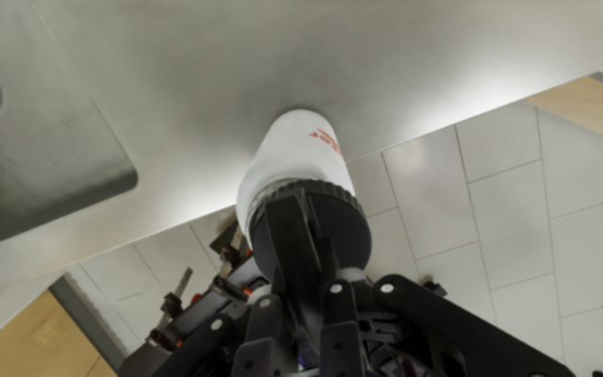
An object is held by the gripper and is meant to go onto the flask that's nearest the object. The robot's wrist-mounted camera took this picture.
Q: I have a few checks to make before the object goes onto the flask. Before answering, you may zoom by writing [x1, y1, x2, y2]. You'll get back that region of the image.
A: [190, 140, 400, 350]
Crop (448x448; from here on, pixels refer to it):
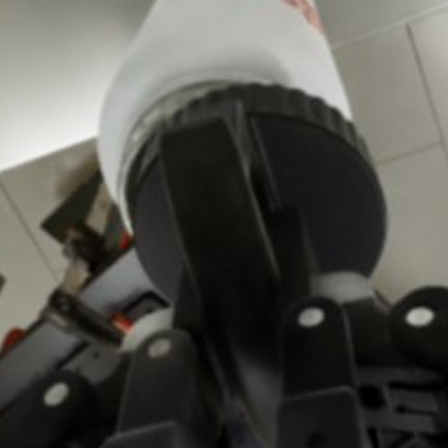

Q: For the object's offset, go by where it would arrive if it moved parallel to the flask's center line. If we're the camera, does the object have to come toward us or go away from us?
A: away from us

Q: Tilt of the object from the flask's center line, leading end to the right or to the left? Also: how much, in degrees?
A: 2 degrees right

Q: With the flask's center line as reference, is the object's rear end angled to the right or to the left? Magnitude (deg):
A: 2 degrees left

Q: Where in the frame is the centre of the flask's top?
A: (220, 200)

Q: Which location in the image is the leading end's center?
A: (257, 190)

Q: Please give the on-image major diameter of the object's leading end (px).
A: 234

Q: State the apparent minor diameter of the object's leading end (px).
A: 204

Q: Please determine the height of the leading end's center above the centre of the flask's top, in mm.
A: 2

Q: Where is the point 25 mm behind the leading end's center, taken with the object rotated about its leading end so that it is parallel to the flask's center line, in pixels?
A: (258, 238)

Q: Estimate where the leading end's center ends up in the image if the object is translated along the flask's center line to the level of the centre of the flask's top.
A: (257, 186)
